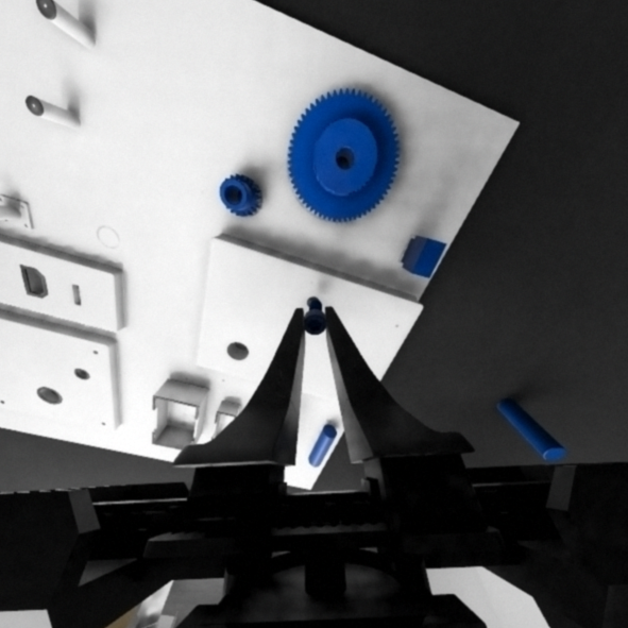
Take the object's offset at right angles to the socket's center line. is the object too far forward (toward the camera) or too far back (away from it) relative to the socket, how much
too far forward, 1.8 mm
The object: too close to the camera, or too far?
Too close
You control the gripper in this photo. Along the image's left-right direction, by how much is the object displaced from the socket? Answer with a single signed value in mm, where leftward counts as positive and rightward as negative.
-1.7 mm
